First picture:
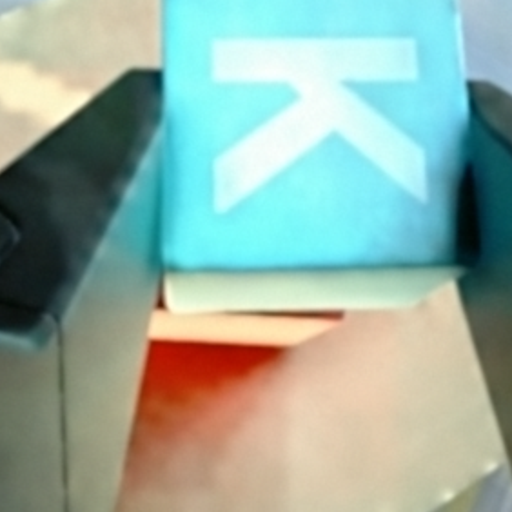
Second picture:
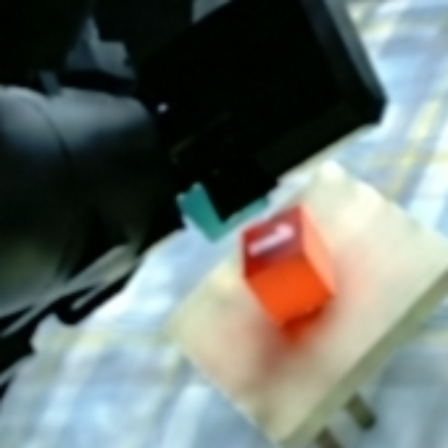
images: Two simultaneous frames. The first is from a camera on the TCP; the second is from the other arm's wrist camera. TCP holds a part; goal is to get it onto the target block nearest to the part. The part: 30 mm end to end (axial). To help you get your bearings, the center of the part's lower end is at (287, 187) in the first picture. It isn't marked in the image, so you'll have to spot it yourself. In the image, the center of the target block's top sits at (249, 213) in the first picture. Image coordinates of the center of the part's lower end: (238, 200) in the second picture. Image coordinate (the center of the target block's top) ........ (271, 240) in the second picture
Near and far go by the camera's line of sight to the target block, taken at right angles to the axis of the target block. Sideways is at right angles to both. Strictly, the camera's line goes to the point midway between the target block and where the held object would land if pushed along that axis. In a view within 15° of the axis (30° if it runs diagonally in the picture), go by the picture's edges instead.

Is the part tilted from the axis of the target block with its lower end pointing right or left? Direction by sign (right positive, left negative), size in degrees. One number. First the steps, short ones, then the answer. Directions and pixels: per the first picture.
Lower end at (287, 187)
30 mm back along its center line: (317, 114)
If it were straight, that would be at (365, 109)
The difference has a component of 47.2 px left
At about 10.23 px/mm, that's 47.2 / 10.23 = 4.6 mm
Its top leans asin(4.6 / 30) = 9° that way, so its lower end points right
So: 9
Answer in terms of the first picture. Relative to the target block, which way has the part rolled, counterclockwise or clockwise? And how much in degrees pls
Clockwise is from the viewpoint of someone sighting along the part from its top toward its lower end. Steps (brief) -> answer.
Across its lower end, its midline runs from (166, 189) to (406, 186)
Matched to the target block, that would run from (166, 183) to (406, 192)
So it's rolled about 3° counterclockwise
So: Counterclockwise, 3 degrees
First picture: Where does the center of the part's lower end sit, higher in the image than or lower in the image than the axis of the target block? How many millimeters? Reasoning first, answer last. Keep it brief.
Lower end at (287, 187), target block at (249, 213)
Gap along the axis ≈ 27.2 mm
Pushed straight on, it lands at (240, 235)
Its miss has a component of 22.5 px down in the image
Scale that way ≈ 6.85 px/mm
Offset = 22.5 / 6.85 = 3.3 mm
So: Lower, 3.3 mm
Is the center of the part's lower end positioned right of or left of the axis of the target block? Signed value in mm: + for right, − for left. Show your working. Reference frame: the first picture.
Lower end at (287, 187), target block at (249, 213)
Gap along the axis ≈ 27.2 mm
Pushed straight on, it lands at (240, 235)
Its miss has a component of 8.9 px left
Scale that way ≈ 6.83 px/mm
Offset = 8.9 / 6.83 = 1.3 mm
So: -1.3
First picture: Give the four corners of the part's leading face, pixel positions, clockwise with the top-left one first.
(165, 73), (397, 72), (415, 308), (166, 313)
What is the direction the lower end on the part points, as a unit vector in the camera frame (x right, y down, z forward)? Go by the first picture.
[-0.06, 0.31, 0.95]
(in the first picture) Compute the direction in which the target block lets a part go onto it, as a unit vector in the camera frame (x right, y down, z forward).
[-0.21, 0.32, 0.92]
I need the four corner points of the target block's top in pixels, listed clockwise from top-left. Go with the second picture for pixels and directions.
(239, 230), (301, 201), (305, 250), (241, 280)
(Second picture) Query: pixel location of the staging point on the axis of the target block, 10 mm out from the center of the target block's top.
(260, 223)
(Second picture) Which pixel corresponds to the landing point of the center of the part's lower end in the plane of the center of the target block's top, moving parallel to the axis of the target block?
(268, 247)
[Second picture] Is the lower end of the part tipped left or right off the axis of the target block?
Right
